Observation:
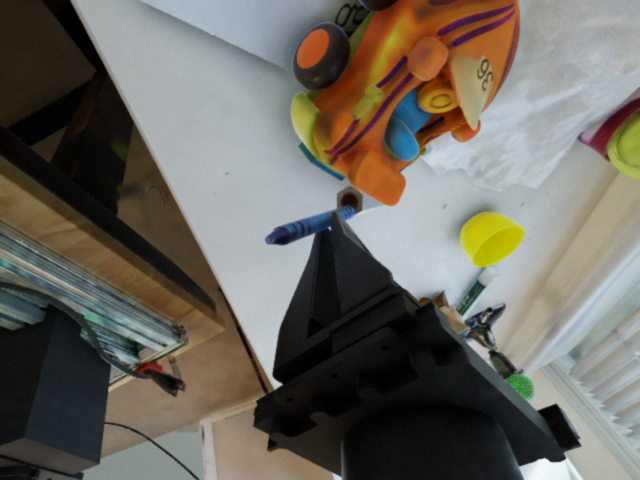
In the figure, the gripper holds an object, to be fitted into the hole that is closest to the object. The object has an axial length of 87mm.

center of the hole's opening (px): (349, 201)
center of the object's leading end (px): (348, 212)
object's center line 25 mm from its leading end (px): (332, 218)
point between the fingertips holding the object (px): (333, 223)
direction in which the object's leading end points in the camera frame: [0.45, -0.20, 0.87]
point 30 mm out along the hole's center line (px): (328, 206)
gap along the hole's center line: 0.002 m
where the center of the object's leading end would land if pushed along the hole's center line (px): (349, 211)
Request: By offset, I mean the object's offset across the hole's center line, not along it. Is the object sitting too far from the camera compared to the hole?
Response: Yes
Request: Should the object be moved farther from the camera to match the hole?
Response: No
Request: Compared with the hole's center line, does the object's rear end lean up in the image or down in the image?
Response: down
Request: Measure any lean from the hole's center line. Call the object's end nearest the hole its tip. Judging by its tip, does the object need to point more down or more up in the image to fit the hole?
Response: down
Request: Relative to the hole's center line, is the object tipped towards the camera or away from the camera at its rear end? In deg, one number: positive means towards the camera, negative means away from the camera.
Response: 1
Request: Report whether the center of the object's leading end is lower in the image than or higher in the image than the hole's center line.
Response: lower
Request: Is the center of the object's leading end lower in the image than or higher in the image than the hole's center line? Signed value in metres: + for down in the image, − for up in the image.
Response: 0.006
